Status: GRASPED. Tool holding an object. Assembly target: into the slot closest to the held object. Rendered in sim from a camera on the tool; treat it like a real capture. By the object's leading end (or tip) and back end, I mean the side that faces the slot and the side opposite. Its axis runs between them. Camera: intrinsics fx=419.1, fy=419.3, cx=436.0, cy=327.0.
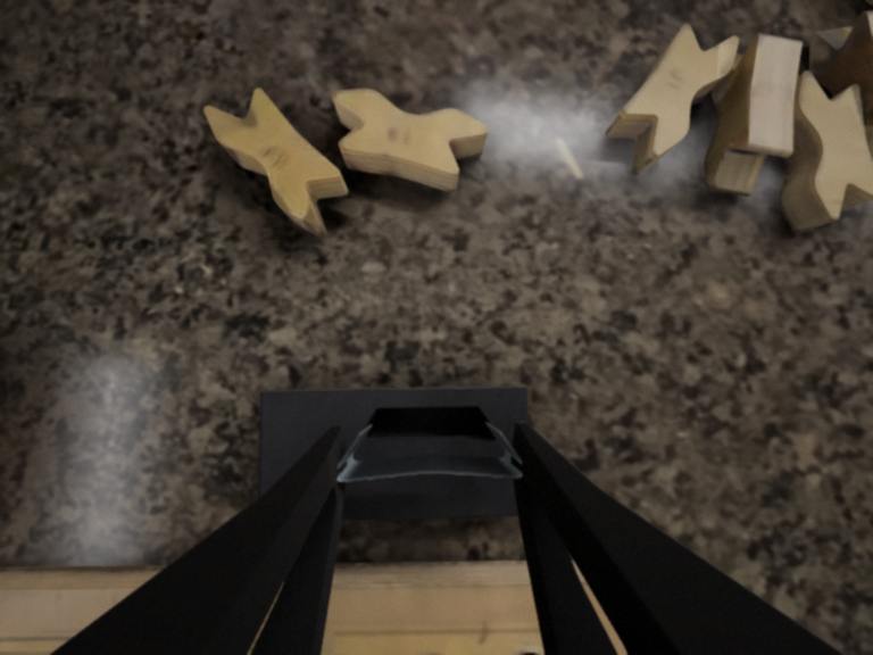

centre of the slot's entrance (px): (427, 425)
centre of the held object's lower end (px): (429, 442)
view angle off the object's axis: 8.3°
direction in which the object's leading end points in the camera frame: [-0.03, 0.12, 0.99]
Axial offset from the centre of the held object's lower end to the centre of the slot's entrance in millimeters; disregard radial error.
Unclear when looking along the axis: roughly 13 to 29 mm. A side view would settle it.
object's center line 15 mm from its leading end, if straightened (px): (429, 452)
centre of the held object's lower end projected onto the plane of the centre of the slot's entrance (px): (428, 432)
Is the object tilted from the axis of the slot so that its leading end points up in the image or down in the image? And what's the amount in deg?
1.5° down
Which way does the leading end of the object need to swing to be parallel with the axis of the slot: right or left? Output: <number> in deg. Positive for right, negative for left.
-0.1
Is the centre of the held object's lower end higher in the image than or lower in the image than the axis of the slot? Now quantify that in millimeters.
2.5 mm lower
